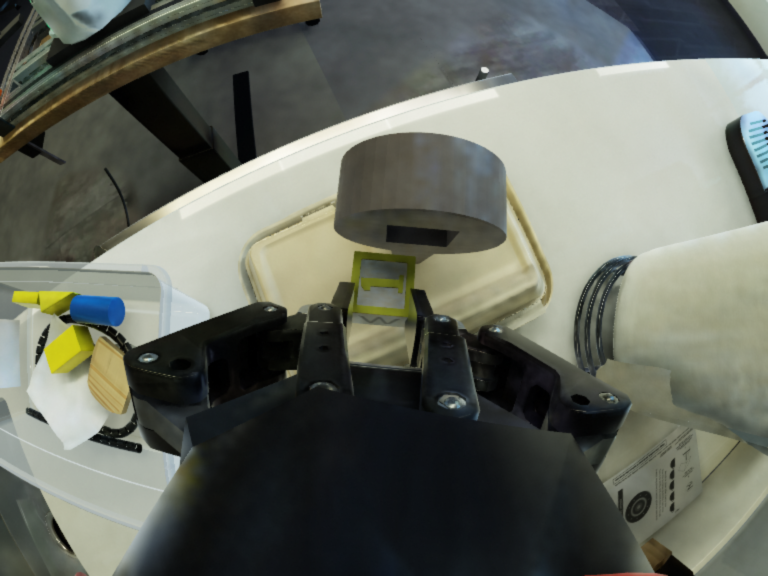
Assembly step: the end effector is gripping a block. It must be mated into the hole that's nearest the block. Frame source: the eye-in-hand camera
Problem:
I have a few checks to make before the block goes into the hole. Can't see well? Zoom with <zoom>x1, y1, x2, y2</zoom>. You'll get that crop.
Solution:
<zoom>310, 210, 520, 420</zoom>
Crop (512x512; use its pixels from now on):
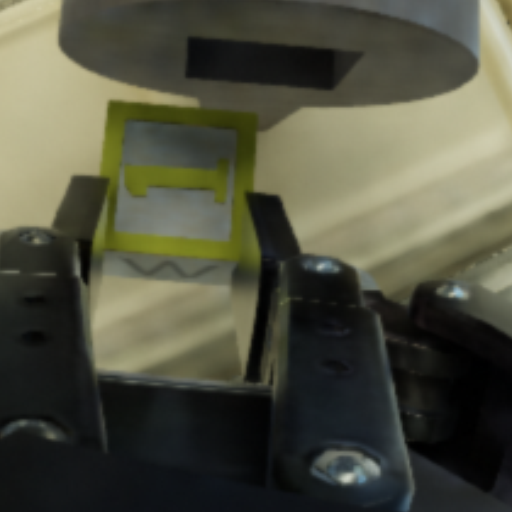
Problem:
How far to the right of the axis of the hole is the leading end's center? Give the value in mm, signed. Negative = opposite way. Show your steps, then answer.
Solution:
Leading end at [180, 132], hole at [267, 66]
Gap along the axis ≈ 11.8 mm
Pushed straight in, it lands at [184, 76]
Its miss has a component of 81.7 px left
Scale that way ≈ 4.96 px/mm
Offset = 81.7 / 4.96 = 16.5 mm
Answer: -16.5
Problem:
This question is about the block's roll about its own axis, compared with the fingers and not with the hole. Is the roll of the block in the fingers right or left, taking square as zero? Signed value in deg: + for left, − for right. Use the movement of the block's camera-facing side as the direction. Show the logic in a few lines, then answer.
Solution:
Across its leading end, its midline runs from [111, 125] to [249, 138]
Square in the fingers, that would run from [111, 125] to [249, 139]
So it's rolled about 2° left
Answer: 2
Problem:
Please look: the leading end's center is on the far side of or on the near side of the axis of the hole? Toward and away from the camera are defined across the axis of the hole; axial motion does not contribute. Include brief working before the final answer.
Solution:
Leading end at [180, 132], hole at [267, 66]
Gap along the axis ≈ 11.8 mm
Pushed straight in, it lands at [184, 76]
Its miss has a component of 16.6 px to the far side
Scale that way ≈ 1.13 px/mm
Offset = 16.6 / 1.13 = 14.7 mm
Answer: far side
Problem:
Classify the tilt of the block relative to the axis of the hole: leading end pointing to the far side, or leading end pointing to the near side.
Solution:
far side
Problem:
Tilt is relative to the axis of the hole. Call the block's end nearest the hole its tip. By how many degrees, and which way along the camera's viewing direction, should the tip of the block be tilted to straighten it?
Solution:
10° toward the camera
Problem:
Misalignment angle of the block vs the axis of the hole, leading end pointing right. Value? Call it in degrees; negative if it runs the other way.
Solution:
0
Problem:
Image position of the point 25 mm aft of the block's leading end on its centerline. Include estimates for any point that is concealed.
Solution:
[170, 249]
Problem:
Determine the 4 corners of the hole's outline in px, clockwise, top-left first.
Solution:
[187, 36], [365, 52], [332, 90], [185, 78]
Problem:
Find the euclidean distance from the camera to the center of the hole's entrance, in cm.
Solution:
17.1 cm
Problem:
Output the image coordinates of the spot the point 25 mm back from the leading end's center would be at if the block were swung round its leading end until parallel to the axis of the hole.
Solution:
[171, 252]
